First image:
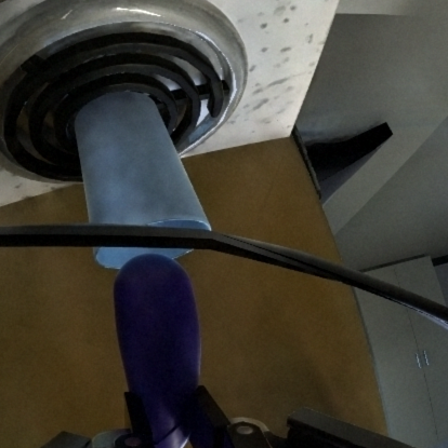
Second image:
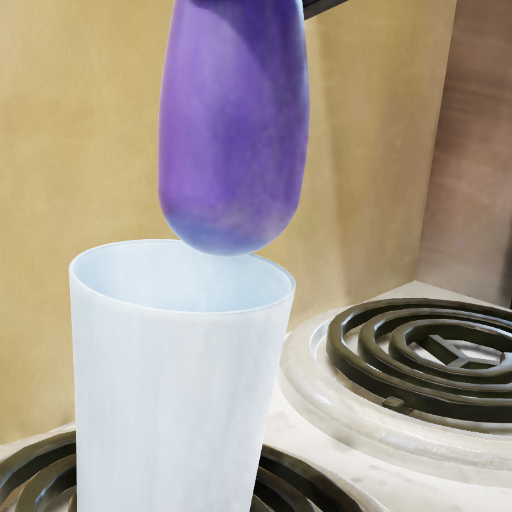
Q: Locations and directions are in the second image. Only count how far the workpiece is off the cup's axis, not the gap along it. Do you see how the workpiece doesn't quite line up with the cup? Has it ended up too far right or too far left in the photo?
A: It's ended up too far right.
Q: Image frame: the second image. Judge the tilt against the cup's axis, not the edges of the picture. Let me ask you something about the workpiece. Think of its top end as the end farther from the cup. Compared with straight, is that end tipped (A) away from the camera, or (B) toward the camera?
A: A
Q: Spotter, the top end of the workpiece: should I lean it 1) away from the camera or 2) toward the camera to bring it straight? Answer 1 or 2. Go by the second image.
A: 2
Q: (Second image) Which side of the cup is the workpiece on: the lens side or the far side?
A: the lens side
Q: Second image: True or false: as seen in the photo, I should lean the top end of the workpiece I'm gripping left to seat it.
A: False
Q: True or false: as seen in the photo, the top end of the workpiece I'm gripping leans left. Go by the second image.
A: True
